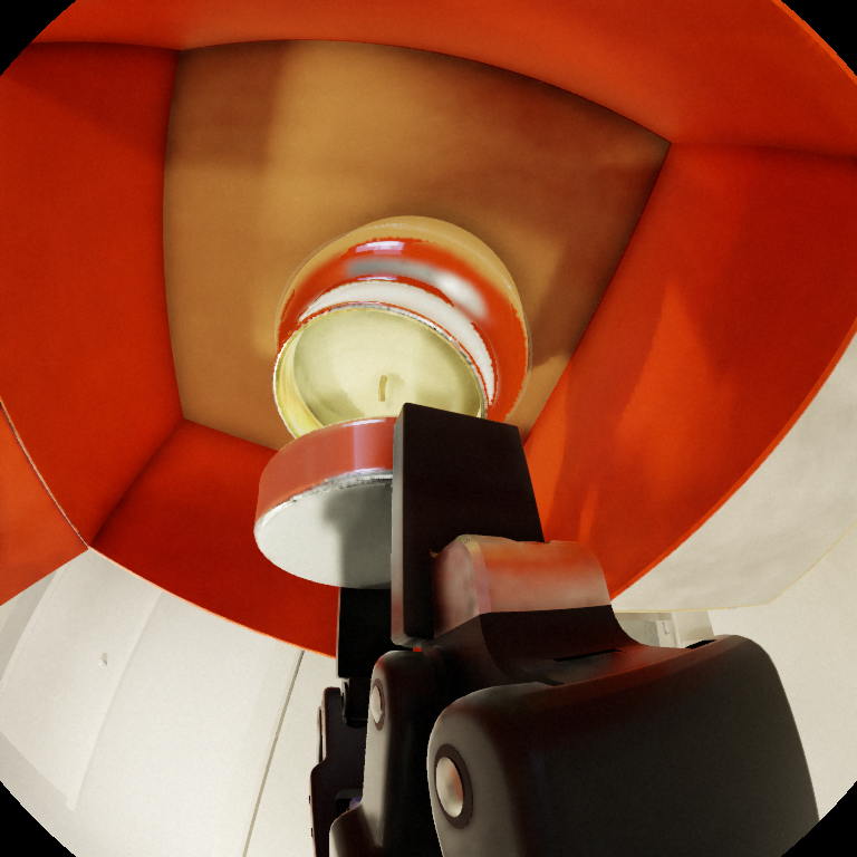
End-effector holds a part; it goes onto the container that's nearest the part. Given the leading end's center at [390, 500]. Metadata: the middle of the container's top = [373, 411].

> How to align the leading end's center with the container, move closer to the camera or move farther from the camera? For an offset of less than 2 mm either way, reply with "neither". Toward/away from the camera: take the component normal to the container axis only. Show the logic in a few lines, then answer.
Leading end at [390, 500], container at [373, 411]
Gap along the axis ≈ 16.8 mm
Pushed straight on, it lands at [403, 454]
Its miss has a component of 31.3 px farther from the camera
Scale that way ≈ 2.78 px/mm
Offset = 31.3 / 2.78 = 11.3 mm
Answer: closer
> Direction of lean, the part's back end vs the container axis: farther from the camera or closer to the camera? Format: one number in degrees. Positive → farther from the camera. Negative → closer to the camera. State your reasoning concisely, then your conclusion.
Leading end at [390, 500]
10 mm back along its center line: [393, 537]
If it were straight, that would be at [381, 533]
The difference has a component of 2.4 px farther from the camera
At about 2.35 px/mm, that's 2.4 / 2.35 = 1.0 mm
Its back end leans asin(1.0 / 10) = 6° that way, so its leading end points closer to the camera
Answer: 6
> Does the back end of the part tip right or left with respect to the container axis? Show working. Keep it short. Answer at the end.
Leading end at [390, 500]
10 mm back along its center line: [393, 537]
If it were straight, that would be at [381, 533]
The difference has a component of 12.7 px right
At about 4.33 px/mm, that's 12.7 / 4.33 = 2.9 mm
Its back end leans asin(2.9 / 10) = 17° that way, so its leading end points left
Answer: right
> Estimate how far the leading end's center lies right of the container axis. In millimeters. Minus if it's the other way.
11.2
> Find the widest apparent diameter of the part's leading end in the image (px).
259
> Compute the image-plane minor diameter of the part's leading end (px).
135
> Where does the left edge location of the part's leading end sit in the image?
[259, 489]
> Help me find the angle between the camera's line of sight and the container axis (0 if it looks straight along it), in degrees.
40
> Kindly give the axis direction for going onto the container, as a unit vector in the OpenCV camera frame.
[0.14, -0.63, 0.77]
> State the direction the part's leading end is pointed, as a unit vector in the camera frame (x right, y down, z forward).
[-0.11, -0.76, 0.64]
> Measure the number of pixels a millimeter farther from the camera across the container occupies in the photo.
3.0
